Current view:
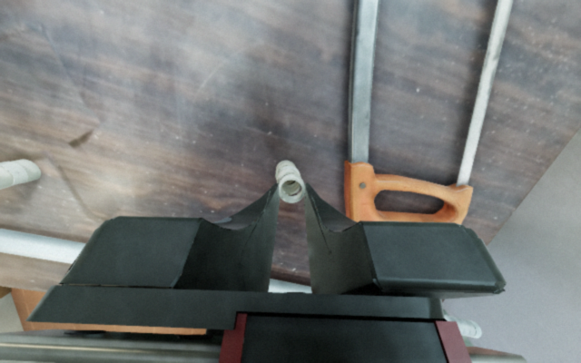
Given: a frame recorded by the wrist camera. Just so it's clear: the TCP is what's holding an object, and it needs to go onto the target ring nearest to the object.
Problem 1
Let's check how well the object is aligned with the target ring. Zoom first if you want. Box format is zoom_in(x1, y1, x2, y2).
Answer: zoom_in(270, 130, 370, 230)
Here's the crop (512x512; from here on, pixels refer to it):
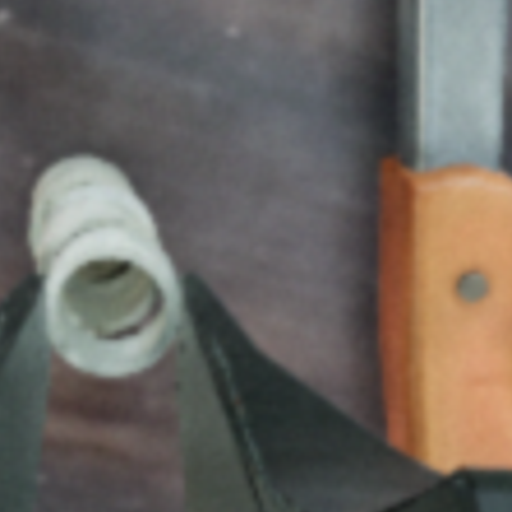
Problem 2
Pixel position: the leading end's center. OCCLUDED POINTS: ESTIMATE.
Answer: (112, 290)
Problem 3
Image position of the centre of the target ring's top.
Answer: (100, 276)
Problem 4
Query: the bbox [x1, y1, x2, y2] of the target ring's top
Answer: [38, 216, 162, 333]
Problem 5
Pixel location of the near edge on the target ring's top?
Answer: (93, 216)
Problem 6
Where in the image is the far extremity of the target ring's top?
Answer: (107, 334)
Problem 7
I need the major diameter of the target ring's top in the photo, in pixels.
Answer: 126 px
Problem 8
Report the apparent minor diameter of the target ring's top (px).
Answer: 117 px
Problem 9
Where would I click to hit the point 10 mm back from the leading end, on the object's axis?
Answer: (110, 311)
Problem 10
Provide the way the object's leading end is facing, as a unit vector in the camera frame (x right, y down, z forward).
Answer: [0.04, -0.30, 0.95]
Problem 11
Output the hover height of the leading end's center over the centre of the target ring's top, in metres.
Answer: 0.0050 m
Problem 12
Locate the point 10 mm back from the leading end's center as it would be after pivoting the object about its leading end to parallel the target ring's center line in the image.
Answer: (115, 315)
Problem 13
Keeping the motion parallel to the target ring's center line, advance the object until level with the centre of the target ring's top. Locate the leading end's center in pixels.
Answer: (110, 278)
